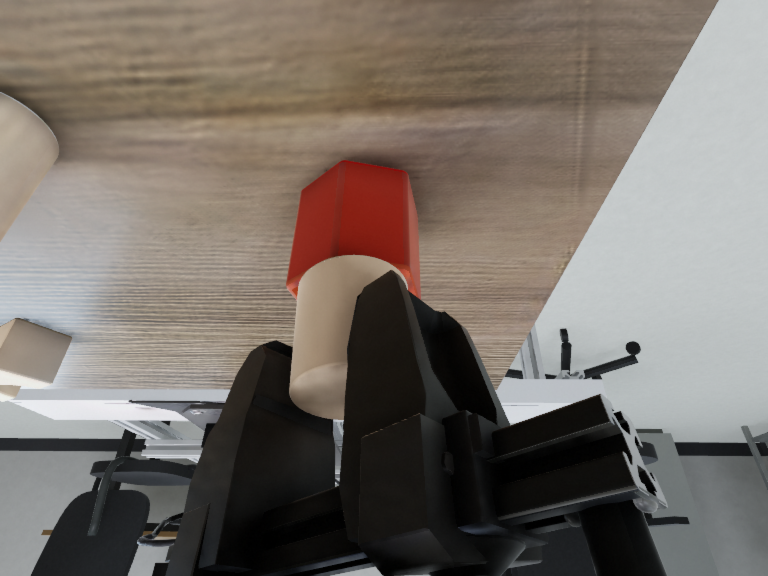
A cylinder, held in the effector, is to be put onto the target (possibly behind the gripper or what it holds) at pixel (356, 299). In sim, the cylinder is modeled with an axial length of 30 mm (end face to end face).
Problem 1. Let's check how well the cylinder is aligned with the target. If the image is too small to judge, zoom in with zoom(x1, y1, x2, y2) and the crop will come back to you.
zoom(170, 120, 480, 430)
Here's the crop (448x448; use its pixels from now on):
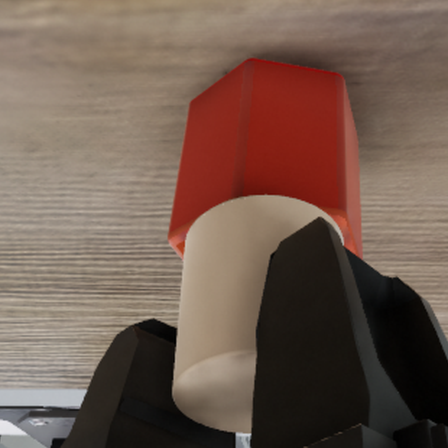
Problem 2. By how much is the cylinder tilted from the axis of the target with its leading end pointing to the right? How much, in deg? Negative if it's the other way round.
-3.4
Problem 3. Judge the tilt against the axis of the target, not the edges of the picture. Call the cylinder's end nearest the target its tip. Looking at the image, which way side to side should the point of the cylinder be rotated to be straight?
Right
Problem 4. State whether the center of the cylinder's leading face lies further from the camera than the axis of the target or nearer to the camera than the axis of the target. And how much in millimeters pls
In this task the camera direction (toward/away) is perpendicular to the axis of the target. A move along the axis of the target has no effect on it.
15 mm nearer
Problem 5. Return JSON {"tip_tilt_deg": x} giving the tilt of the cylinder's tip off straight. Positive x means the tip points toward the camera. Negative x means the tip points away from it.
{"tip_tilt_deg": -6.8}
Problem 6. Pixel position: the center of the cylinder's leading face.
(265, 247)
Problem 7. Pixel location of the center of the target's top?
(269, 259)
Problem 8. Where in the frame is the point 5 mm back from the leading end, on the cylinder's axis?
(265, 269)
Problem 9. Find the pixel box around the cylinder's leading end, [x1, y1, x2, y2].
[185, 193, 342, 292]
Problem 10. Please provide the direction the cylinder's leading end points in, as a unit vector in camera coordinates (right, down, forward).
[-0.06, -0.78, 0.63]
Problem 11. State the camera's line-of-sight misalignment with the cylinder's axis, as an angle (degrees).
51.3
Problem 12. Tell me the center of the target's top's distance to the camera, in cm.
13.0 cm
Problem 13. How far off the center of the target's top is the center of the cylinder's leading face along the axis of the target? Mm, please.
7 mm
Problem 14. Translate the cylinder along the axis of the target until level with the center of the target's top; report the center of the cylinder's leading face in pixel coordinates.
(266, 217)
